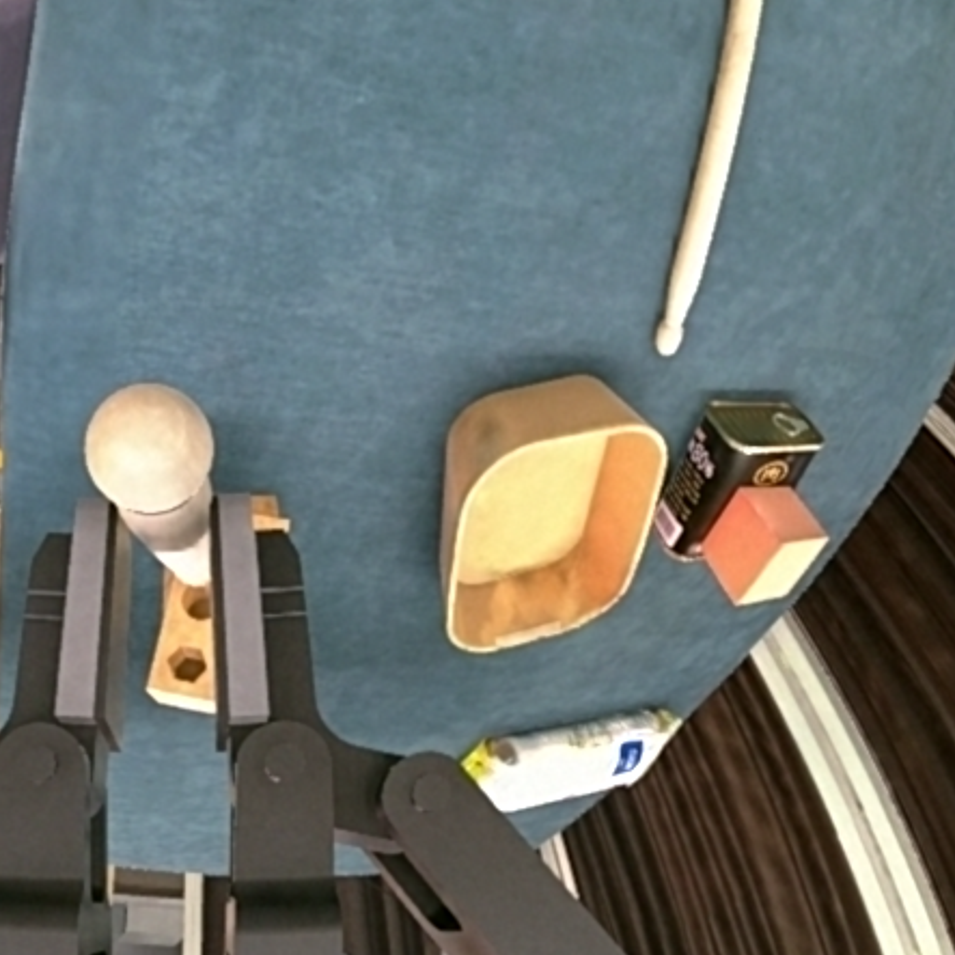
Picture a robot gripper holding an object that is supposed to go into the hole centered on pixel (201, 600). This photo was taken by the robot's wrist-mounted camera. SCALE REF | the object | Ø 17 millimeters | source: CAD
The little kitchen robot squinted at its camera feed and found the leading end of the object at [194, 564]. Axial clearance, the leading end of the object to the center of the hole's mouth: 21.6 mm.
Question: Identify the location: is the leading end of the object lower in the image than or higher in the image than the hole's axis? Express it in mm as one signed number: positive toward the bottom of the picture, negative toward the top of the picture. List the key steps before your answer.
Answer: Leading end at [194, 564], hole at [201, 600]
Gap along the axis ≈ 21.6 mm
Pushed straight in, it lands at [197, 577]
Its miss has a component of 23.0 px toward the top of the picture
Scale that way ≈ 2.21 px/mm
Offset = 23.0 / 2.21 = 10.4 mm
Final answer: -10.4
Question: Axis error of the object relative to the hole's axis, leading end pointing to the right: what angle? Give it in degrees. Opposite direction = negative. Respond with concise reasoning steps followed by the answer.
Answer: Leading end at [194, 564]
50 mm back along its center line: [190, 555]
If it were straight, that would be at [186, 523]
The difference has a component of 3.2 px to the right
At about 2.93 px/mm, that's 3.2 / 2.93 = 1.1 mm
Its tail end leans asin(1.1 / 50) = 1° that way, so its leading end points to the left
Final answer: -1
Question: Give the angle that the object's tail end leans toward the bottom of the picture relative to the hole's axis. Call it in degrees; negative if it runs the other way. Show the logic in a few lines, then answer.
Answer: Leading end at [194, 564]
50 mm back along its center line: [190, 555]
If it were straight, that would be at [186, 523]
The difference has a component of 31.1 px toward the bottom of the picture
At about 2.74 px/mm, that's 31.1 / 2.74 = 11.4 mm
Its tail end leans asin(11.4 / 50) = 13° that way, so its leading end points toward the top of the picture
Final answer: 13
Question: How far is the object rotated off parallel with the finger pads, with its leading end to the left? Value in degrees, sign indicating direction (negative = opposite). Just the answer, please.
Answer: -1
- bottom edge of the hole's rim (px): [202, 620]
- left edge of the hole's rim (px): [181, 601]
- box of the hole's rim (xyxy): [181, 581, 222, 620]
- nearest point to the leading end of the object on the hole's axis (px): [199, 588]
